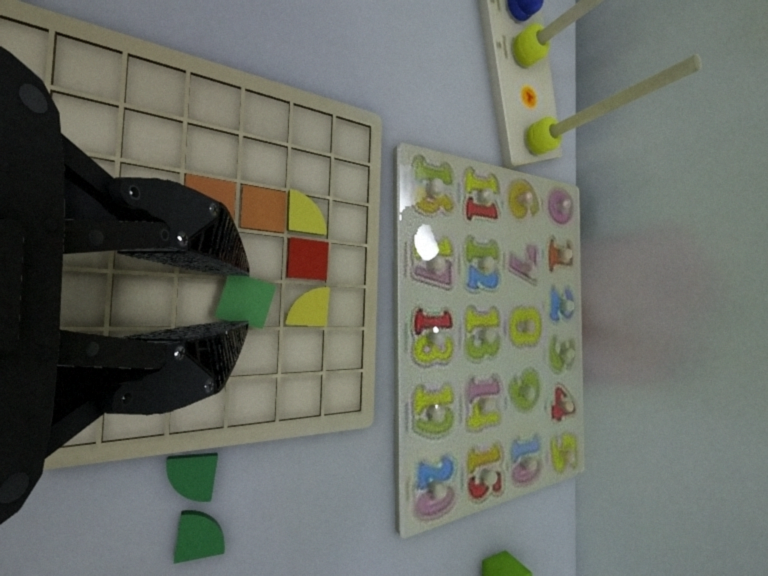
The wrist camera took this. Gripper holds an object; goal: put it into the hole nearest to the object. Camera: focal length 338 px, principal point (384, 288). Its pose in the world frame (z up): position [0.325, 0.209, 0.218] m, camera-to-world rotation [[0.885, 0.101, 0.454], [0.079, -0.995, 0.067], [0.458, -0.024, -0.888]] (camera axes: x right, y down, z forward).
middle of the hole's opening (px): (258, 304)
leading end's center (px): (245, 300)
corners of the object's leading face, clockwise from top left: (229, 271), (274, 286), (260, 328), (213, 316)
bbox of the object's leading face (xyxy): [213, 271, 274, 328]
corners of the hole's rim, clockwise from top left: (234, 280), (282, 283), (279, 326), (232, 326)
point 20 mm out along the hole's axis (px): (262, 304)
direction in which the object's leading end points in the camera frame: [-0.55, 0.04, 0.83]

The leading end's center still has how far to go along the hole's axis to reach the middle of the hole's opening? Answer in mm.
Can't tell exactly when looking along the axis: probably 8 to 32 mm. A look from the side would help.
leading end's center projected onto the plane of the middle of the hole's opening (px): (242, 300)

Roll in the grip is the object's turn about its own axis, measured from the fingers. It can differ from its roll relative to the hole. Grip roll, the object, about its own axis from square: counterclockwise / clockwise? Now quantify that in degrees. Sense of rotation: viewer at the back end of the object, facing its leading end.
16° clockwise

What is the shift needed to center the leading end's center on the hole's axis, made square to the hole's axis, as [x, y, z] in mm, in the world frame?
[9.0, -1.7, 0.0]

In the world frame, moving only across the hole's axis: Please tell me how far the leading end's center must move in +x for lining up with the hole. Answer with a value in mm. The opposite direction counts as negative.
+9.0

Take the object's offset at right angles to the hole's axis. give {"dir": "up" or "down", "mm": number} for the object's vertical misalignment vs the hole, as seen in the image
{"dir": "up", "mm": 2.5}

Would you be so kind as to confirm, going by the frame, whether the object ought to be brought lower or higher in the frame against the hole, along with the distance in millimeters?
Lower, 2.5 mm

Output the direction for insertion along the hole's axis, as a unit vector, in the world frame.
[0.00, 0.00, -1.00]

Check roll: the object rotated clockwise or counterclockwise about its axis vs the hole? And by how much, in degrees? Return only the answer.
15° clockwise

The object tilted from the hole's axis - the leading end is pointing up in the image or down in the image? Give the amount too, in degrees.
Can't tell exactly from this view: somewhere between 13° up and 17° down. I'd look again from closer, or from another side.

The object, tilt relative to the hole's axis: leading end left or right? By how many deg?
Can't tell exactly from this view: probably between 26° left and 4° right. I'd look again from closer, or from another side.

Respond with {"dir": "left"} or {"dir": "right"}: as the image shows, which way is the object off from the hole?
{"dir": "left"}

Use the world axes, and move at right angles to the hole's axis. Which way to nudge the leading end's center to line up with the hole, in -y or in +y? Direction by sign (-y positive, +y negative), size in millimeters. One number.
+1.7

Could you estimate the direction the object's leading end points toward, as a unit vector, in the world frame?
[-0.11, -0.02, -0.99]
